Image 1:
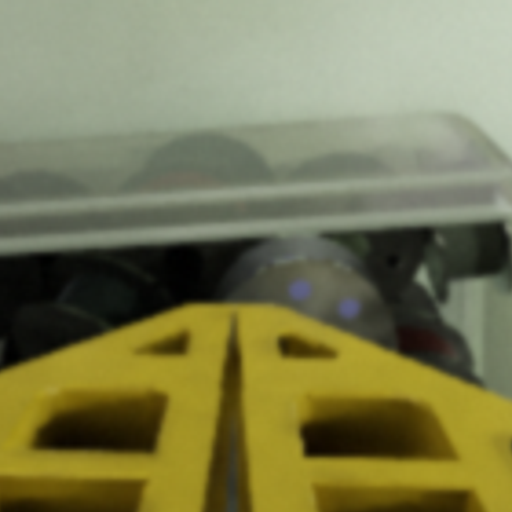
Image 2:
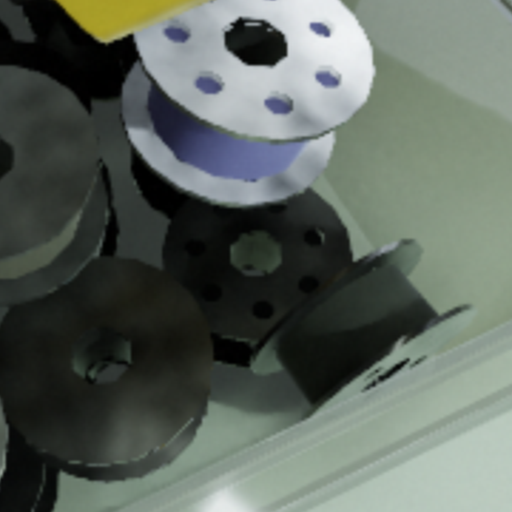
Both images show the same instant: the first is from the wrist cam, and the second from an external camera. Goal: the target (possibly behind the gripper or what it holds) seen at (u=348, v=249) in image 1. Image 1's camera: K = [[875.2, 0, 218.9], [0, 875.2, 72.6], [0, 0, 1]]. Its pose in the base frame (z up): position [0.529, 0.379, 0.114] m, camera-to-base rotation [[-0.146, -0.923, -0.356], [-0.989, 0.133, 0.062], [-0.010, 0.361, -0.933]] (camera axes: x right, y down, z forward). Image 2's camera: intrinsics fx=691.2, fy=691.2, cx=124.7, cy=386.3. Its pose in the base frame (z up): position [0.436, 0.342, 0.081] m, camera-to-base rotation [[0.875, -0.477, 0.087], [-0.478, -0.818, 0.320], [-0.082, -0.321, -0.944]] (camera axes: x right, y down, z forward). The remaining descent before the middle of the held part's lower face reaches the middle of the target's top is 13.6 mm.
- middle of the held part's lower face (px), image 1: [297, 316]
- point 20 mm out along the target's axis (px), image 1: [370, 344]
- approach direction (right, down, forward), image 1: [0.01, -0.36, 0.93]
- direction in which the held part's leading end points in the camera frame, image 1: [0.00, -0.14, 0.99]
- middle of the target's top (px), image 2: [256, 253]
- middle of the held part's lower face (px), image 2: [227, 118]
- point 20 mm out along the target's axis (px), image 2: [279, 133]
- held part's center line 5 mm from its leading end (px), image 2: [242, 77]
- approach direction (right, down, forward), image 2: [0.08, 0.32, 0.94]
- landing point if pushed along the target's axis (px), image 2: [220, 200]
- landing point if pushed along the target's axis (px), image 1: [290, 254]
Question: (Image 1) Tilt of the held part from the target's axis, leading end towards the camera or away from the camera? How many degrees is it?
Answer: away, 13°
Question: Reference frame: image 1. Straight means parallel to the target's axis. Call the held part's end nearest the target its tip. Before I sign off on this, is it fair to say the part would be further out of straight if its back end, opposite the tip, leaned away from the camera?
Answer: No
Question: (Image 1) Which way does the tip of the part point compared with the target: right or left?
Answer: Left
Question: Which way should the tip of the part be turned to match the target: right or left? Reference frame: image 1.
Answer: Right
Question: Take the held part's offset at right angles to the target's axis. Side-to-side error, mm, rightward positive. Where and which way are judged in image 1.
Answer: -7.9 mm
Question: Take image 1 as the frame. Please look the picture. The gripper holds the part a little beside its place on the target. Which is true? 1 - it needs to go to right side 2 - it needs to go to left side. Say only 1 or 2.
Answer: 1
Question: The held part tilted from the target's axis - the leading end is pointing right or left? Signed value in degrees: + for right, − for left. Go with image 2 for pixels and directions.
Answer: -12
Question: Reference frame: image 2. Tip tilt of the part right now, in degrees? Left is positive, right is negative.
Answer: +12°
